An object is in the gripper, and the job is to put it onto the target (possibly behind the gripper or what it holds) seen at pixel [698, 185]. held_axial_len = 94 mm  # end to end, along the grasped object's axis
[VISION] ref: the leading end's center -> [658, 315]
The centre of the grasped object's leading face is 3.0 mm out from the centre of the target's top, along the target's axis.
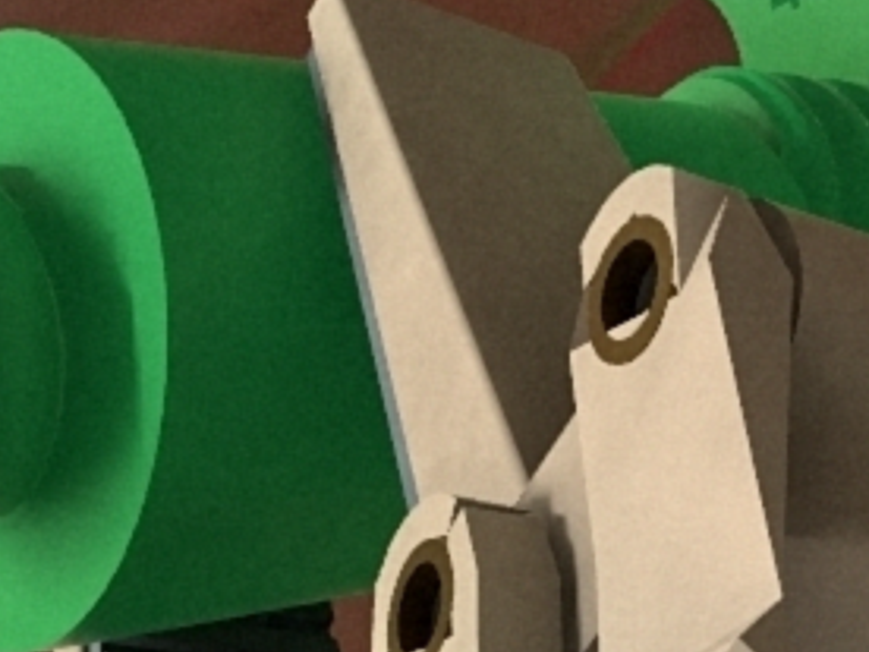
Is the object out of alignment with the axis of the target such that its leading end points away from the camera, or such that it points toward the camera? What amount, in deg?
away, 1 degree
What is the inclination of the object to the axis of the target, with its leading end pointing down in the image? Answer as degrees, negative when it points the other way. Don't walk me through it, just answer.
0
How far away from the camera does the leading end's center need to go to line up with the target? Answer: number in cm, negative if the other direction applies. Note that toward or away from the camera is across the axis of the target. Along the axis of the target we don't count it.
-0.26
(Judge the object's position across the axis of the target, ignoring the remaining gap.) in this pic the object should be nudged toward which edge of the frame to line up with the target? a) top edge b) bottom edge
a
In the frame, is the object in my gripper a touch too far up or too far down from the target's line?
down
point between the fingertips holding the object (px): [305, 287]
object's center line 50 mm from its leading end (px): [212, 330]
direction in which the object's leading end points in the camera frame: [0.64, 0.05, 0.76]
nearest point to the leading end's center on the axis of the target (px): [678, 184]
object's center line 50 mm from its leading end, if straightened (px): [206, 335]
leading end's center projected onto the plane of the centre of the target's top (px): [679, 314]
